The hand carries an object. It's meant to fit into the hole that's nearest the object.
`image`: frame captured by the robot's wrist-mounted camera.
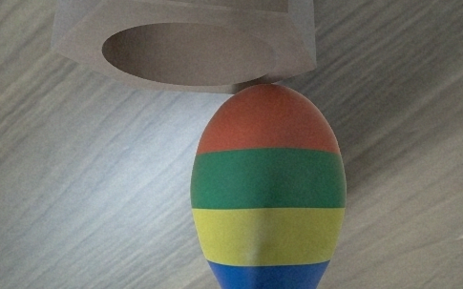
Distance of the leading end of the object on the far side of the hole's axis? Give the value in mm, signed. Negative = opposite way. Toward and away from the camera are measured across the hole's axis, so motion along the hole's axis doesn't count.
26.3

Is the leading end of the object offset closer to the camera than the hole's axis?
No

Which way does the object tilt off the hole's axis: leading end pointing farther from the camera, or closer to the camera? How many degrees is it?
Farther, 1°

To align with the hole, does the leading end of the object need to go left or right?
Left

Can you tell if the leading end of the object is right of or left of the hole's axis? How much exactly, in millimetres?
Right, 27.0 mm
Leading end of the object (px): [267, 86]
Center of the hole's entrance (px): [193, 60]
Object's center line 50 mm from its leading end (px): [268, 216]
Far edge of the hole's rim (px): [199, 86]
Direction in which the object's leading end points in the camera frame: [-0.01, -0.96, 0.29]
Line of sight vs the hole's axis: 69°
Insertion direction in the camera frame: [-0.01, -0.96, 0.27]
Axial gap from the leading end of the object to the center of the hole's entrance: 0.4 mm
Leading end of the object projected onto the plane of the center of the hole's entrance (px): [267, 85]
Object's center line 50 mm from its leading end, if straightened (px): [269, 216]
